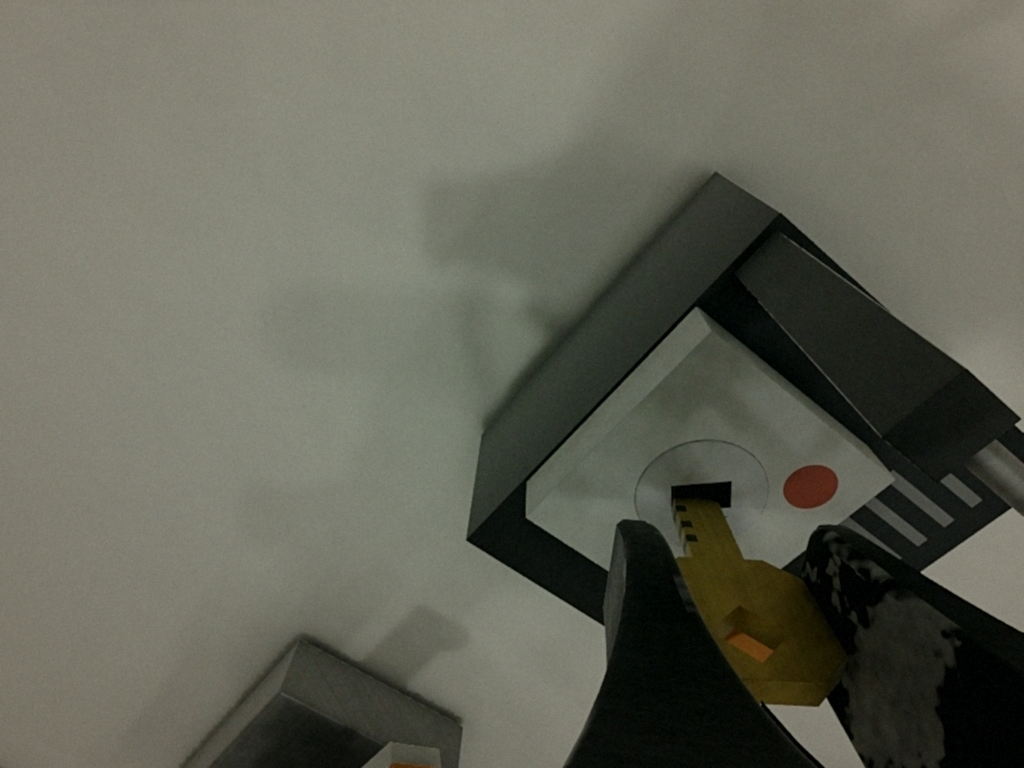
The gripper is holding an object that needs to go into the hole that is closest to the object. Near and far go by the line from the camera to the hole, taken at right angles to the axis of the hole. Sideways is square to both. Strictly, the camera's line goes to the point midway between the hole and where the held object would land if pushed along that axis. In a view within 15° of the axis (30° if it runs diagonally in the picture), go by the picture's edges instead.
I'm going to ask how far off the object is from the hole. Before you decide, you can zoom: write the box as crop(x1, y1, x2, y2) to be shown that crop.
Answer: crop(580, 430, 790, 640)
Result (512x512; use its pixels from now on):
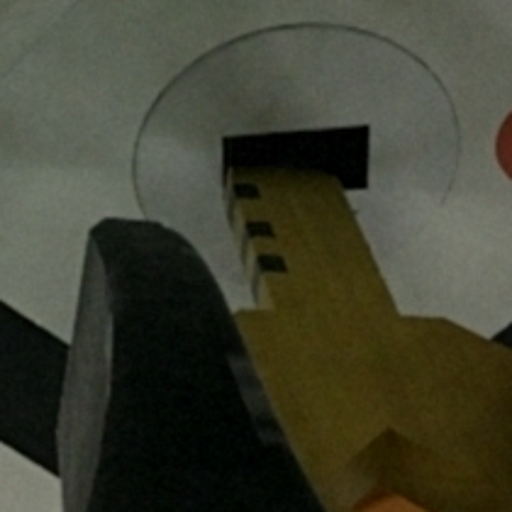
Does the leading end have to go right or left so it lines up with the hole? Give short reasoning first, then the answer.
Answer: Leading end at (273, 175), hole at (295, 162)
Gap along the axis ≈ 0.4 mm
Pushed straight in, it lands at (272, 172)
Its miss has a component of 24.6 px left
Scale that way ≈ 11.02 px/mm
Offset = 24.6 / 11.02 = 2.2 mm
Answer: Right
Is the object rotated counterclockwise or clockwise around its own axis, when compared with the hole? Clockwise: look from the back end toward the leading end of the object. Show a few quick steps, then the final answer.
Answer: Across its leading end, its midline runs from (224, 173) to (322, 176)
Matched to the hole, that would run from (224, 178) to (323, 171)
So it's rolled about 8° clockwise
Answer: Clockwise
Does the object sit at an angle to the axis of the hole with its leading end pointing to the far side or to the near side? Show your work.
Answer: If it were straight, the object would be seen about 38° from end-on
It's seen about 33° from end-on
Its back end leans 38 - 33 = 5° to the near side, so its leading end points to the far side
Answer: Far side
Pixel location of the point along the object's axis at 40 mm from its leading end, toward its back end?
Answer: (392, 480)
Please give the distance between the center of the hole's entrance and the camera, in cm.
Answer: 15.6 cm
